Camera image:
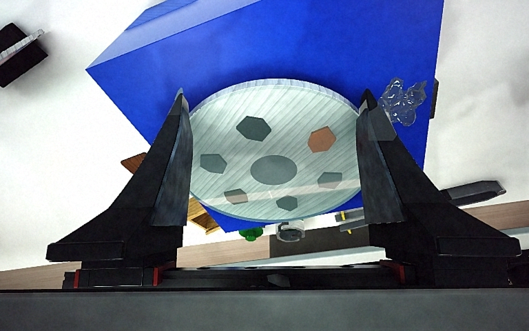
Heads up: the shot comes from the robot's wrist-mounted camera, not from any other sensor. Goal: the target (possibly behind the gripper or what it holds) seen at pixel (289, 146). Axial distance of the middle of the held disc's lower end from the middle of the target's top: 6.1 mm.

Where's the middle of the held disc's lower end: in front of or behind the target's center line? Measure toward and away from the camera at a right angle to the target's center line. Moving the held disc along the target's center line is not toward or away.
Behind
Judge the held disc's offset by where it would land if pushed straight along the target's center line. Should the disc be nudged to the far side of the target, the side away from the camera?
No
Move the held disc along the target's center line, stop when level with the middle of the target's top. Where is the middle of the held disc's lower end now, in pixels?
(273, 157)
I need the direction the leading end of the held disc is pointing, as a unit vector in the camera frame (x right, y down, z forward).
[0.00, -0.76, 0.66]
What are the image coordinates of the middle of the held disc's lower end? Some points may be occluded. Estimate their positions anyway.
(273, 163)
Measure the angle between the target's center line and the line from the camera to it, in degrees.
42°
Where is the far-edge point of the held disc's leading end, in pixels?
(279, 213)
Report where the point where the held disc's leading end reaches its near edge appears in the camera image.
(264, 78)
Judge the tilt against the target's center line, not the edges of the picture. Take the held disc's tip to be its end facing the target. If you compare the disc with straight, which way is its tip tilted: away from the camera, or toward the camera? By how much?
Toward the camera, 3 degrees
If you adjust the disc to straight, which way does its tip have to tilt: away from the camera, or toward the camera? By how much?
Away from the camera, 3 degrees
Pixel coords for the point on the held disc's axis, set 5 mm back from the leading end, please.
(273, 169)
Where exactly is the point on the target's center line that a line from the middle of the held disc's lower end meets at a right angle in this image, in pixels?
(290, 153)
